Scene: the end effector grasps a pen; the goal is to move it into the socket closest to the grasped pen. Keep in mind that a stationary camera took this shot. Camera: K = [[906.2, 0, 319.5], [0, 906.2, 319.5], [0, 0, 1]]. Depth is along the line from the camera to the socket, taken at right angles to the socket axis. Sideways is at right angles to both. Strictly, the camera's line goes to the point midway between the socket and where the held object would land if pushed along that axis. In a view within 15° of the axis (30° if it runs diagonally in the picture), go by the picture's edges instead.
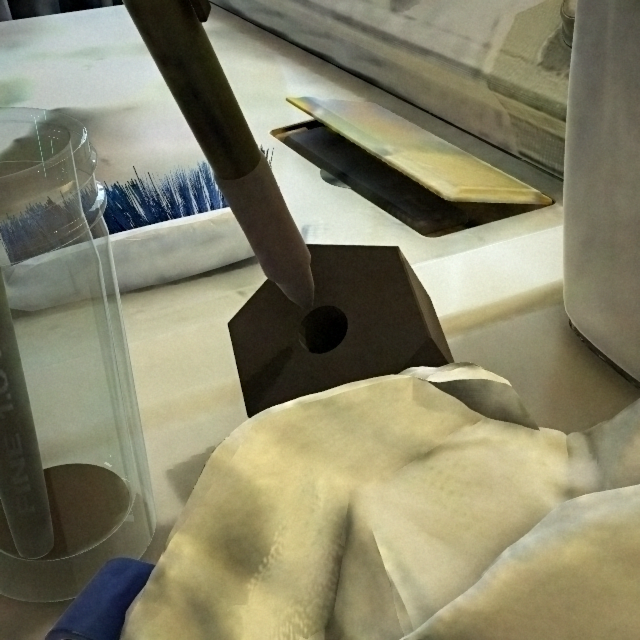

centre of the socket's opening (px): (322, 329)
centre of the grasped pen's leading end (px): (307, 304)
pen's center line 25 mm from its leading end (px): (274, 237)
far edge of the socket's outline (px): (308, 313)
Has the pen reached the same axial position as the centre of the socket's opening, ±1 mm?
no
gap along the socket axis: 5.9 mm
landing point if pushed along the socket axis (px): (317, 316)
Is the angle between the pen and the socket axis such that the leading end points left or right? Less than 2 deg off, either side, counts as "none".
left
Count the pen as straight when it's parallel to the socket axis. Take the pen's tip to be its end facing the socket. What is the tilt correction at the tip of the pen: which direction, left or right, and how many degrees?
Right, 10°
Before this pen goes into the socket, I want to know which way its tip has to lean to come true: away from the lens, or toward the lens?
Away from the lens
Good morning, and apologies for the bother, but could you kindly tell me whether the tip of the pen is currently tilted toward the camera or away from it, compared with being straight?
Toward
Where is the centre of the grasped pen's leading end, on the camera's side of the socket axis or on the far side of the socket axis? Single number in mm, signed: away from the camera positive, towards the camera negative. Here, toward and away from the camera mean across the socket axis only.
4.0
